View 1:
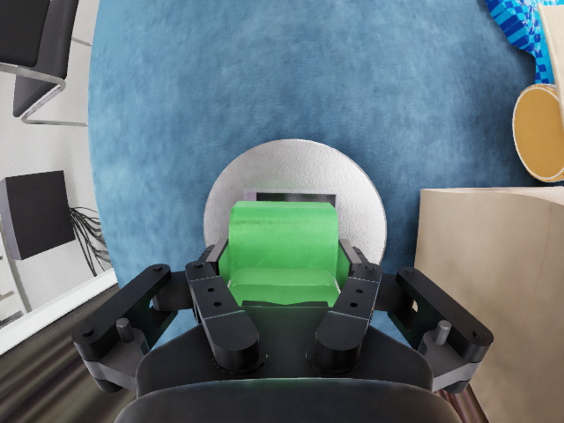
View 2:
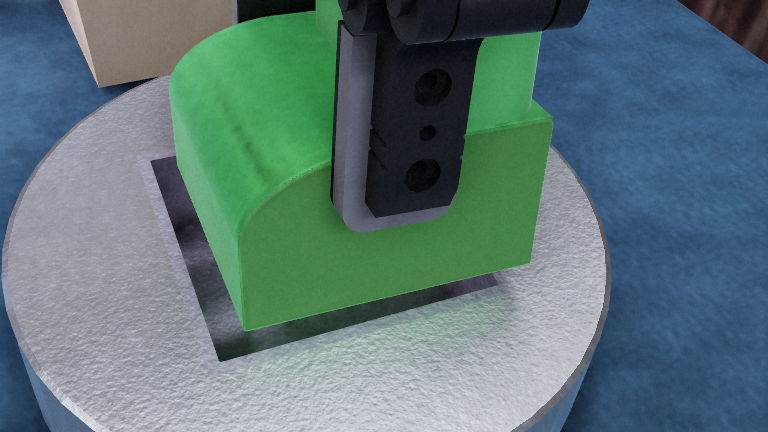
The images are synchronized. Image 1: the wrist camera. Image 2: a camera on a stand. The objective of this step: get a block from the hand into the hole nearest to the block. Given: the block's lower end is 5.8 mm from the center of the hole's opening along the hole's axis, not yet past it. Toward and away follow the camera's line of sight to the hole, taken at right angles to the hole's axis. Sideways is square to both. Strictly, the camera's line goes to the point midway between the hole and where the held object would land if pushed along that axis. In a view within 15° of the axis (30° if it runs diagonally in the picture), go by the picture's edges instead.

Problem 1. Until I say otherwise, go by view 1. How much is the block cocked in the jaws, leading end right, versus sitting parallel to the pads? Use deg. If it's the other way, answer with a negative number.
0
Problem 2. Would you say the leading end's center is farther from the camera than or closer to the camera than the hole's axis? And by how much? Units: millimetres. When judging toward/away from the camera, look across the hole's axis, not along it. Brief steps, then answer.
View 1: leading end at (282, 245), hole at (290, 237)
View 2: leading end at (342, 212), hole at (316, 219)
Let g be the gap along the axis, d the offset away from view 1's camera, and s the offset to the right in view 1
s ≈ -2.7 mm
In view 1 it looks 7.5 mm out along the axis: 0.31 g + 0.95 d + 0.02 s = 7.5
In view 2 it looks 1.9 mm out along the axis: 0.7 g - 0.04 d + 0.71 s = 1.9
Solving: g = 5.8 mm, d = 6.1 mm
Answer: farther, 6.1 mm
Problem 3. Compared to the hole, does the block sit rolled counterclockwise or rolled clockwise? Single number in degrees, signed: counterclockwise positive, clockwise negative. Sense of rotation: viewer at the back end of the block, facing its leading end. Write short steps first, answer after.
Across its leading end, its midline runs from (238, 244) to (326, 245)
Matched to the hole, that would run from (238, 244) to (326, 244)
So it's rolled about 1° clockwise
Answer: -1
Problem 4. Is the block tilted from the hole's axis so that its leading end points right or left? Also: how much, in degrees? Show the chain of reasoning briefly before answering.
Leading end at (282, 245)
50 mm back along its center line: (283, 277)
If it were straight, that would be at (267, 275)
The difference has a component of 15.5 px right
At about 1.91 px/mm, that's 15.5 / 1.91 = 8.1 mm
Its back end leans asin(8.1 / 50) = 9° that way, so its leading end points left
Answer: left, 9°
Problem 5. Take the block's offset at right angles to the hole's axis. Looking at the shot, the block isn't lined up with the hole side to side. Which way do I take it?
Right
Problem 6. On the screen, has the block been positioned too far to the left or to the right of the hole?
It has been positioned too far to the left.
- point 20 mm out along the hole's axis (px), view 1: (286, 246)
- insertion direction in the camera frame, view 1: [0.16, -0.19, 0.97]
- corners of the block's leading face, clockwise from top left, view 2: (177, 166), (413, 125), (530, 264), (244, 333)
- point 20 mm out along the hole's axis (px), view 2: (318, 155)
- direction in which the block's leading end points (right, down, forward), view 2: [-0.04, 0.81, 0.58]
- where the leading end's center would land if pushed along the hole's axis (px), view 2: (341, 230)
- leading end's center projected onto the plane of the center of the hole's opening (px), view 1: (284, 242)
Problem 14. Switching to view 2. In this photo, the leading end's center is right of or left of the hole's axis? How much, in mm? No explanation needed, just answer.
right, 5.9 mm
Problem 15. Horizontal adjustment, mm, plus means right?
-5.9 mm
